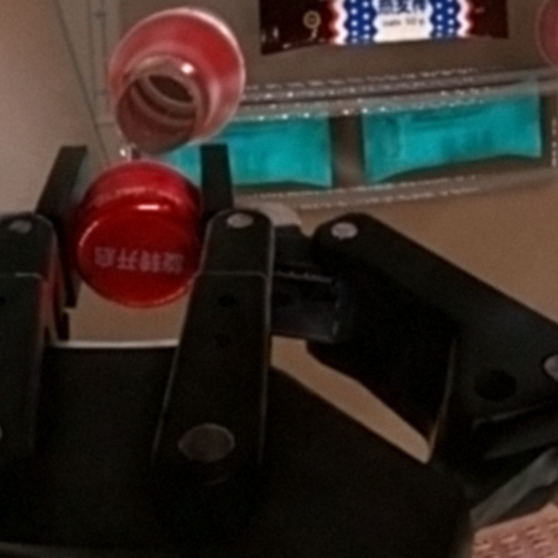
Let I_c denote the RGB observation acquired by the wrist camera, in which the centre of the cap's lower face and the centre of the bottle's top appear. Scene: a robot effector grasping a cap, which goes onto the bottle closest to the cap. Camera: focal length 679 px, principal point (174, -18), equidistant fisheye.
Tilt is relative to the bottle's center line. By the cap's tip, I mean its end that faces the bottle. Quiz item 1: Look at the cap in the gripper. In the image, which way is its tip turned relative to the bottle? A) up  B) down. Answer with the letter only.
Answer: A
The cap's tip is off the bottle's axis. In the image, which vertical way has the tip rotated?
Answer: Up
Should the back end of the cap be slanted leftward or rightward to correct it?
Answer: It should be slanted leftward.
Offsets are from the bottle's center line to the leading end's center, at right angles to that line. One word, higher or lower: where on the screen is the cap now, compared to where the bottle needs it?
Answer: lower
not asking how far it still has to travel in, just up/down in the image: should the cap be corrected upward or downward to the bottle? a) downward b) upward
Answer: b
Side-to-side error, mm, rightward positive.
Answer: 1 mm
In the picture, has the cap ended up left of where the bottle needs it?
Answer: No
